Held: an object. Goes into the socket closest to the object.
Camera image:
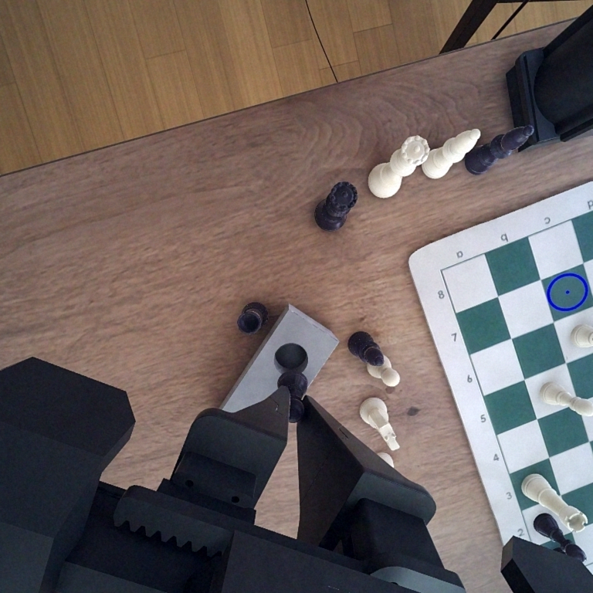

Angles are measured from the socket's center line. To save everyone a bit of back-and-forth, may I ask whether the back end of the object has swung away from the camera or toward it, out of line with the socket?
Away
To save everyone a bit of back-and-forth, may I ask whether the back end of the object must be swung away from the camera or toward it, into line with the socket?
Toward
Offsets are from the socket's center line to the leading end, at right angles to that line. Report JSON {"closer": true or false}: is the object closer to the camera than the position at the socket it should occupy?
{"closer": false}
